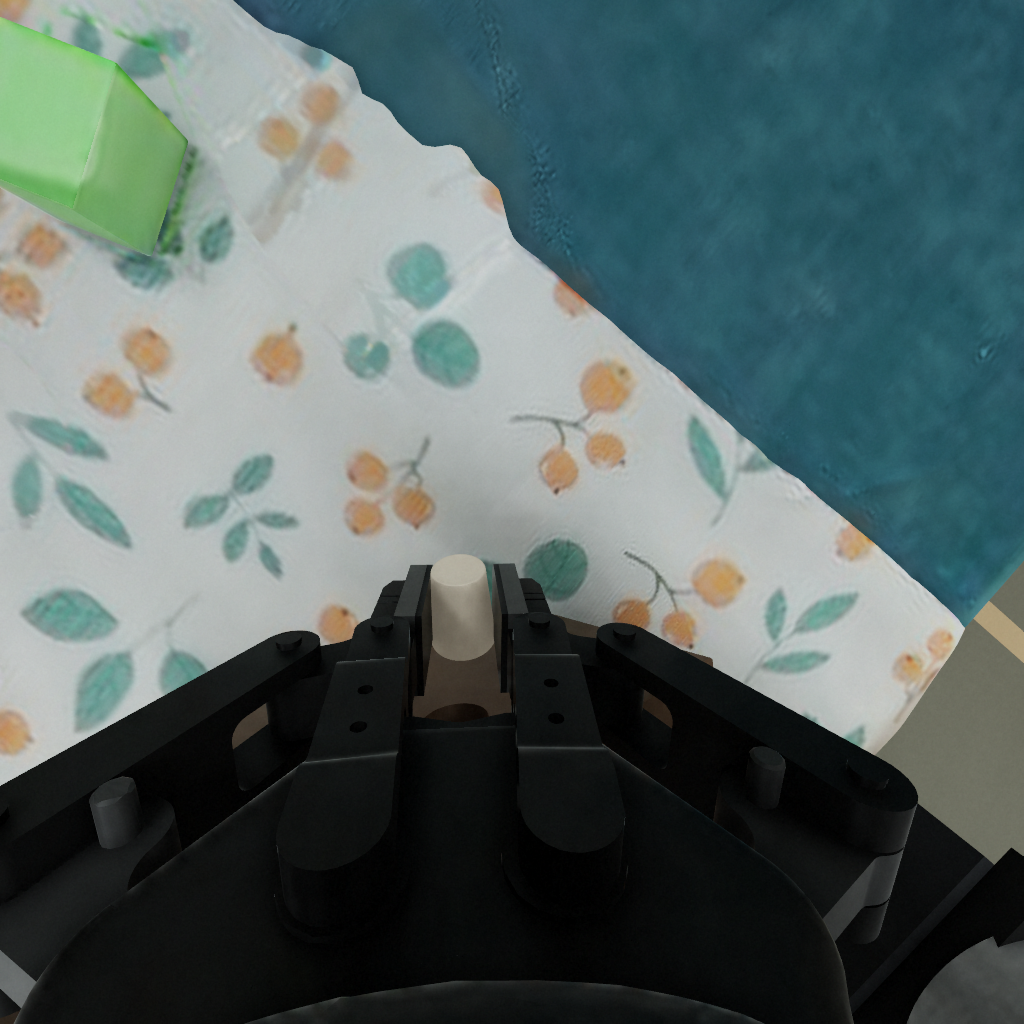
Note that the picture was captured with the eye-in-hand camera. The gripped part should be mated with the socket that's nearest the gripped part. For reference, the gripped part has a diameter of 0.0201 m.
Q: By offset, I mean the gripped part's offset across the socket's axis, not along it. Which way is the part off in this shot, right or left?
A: It's off to the right.

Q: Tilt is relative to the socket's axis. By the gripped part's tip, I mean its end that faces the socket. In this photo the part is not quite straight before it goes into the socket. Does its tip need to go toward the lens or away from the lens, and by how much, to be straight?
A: Toward the lens, 23.7°

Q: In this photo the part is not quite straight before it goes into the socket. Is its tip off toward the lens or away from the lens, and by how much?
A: Away from the lens, 23.7°

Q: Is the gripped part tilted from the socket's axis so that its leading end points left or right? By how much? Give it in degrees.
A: left, 1.3°

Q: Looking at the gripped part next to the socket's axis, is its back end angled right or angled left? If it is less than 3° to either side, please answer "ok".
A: ok

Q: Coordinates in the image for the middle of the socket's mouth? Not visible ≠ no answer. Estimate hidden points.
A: [454, 720]

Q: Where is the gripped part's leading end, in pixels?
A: [463, 637]

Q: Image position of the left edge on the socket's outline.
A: [419, 727]

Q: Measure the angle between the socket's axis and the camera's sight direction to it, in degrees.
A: 61.5°

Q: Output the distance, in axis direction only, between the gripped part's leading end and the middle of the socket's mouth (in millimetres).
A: 27.0 mm

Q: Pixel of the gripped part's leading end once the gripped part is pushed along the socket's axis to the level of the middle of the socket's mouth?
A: [473, 717]

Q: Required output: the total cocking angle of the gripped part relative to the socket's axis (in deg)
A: 23.7°
